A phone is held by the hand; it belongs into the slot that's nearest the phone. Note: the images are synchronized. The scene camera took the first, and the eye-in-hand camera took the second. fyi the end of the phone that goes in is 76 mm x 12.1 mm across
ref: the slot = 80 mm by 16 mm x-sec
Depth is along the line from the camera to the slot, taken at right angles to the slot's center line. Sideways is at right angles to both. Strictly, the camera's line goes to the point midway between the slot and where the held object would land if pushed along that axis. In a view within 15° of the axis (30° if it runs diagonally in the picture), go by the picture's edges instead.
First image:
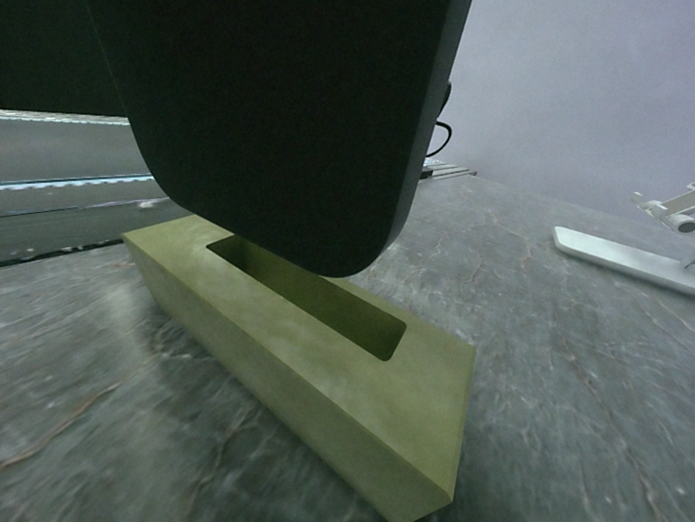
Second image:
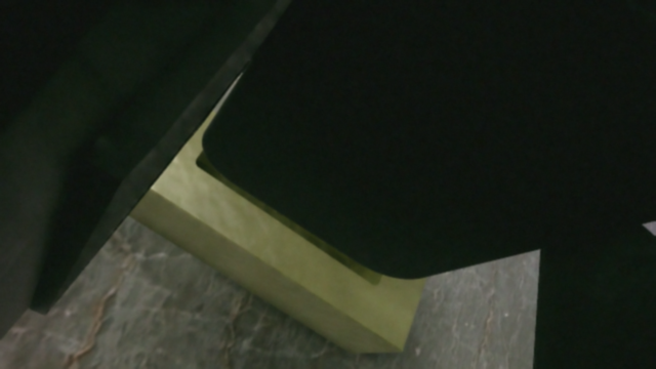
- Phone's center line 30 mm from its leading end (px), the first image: (236, 89)
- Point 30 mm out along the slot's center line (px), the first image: (292, 195)
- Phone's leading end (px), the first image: (253, 229)
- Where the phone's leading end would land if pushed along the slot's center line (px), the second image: (277, 226)
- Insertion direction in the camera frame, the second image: [-0.48, 0.30, 0.83]
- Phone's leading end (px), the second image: (304, 210)
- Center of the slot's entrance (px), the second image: (300, 211)
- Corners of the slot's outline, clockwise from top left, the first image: (203, 246), (239, 232), (409, 324), (387, 364)
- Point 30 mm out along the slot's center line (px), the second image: (342, 186)
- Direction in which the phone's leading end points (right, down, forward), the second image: [-0.47, 0.31, 0.83]
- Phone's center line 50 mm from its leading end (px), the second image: (400, 151)
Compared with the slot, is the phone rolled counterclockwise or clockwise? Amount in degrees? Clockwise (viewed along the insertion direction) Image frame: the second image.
Counterclockwise, 2°
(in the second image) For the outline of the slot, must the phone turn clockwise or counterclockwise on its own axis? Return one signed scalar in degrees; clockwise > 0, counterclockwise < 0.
2
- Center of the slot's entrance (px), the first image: (293, 280)
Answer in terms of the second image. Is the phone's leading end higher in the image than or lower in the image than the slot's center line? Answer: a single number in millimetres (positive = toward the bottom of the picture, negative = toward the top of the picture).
0.7
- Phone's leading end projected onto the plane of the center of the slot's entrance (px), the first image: (261, 289)
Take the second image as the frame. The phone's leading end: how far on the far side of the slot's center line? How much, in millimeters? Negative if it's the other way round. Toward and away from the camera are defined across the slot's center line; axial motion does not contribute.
-10.8
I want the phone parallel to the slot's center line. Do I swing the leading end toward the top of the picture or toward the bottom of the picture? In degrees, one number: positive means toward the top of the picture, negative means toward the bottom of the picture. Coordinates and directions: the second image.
1
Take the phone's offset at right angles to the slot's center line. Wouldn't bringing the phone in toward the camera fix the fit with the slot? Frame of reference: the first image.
No
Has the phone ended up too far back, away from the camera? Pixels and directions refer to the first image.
No
